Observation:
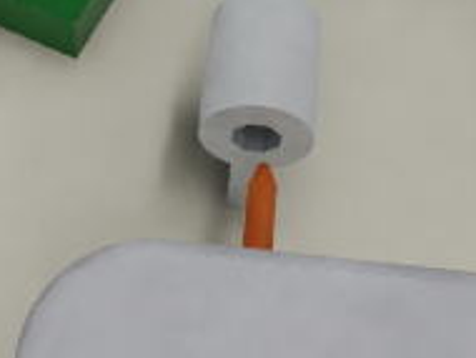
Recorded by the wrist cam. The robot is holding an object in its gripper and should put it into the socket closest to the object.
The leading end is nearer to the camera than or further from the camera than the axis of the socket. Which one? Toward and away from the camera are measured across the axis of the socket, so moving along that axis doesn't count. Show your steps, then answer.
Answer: Leading end at (263, 165), socket at (256, 138)
Gap along the axis ≈ 8.0 mm
Pushed straight in, it lands at (266, 135)
Its miss has a component of 4.3 px nearer to the camera
Scale that way ≈ 2.34 px/mm
Offset = 4.3 / 2.34 = 1.8 mm
=> nearer

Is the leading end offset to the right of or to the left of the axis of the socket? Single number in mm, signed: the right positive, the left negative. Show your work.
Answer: Leading end at (263, 165), socket at (256, 138)
Gap along the axis ≈ 8.0 mm
Pushed straight in, it lands at (266, 135)
Its miss has a component of 9.8 px to the right
Scale that way ≈ 4.34 px/mm
Offset = 9.8 / 4.34 = 2.3 mm
=> 2.3

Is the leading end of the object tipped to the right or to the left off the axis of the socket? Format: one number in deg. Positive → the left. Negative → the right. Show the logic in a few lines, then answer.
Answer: Leading end at (263, 165)
10 mm back along its center line: (260, 204)
If it were straight, that would be at (260, 204)
The difference has a component of 0.1 px to the right
At about 4.53 px/mm, that's 0.1 / 4.53 = 0.0 mm
Its rear end leans asin(0.0 / 10) = 0° that way
=> 0
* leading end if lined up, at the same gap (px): (253, 168)
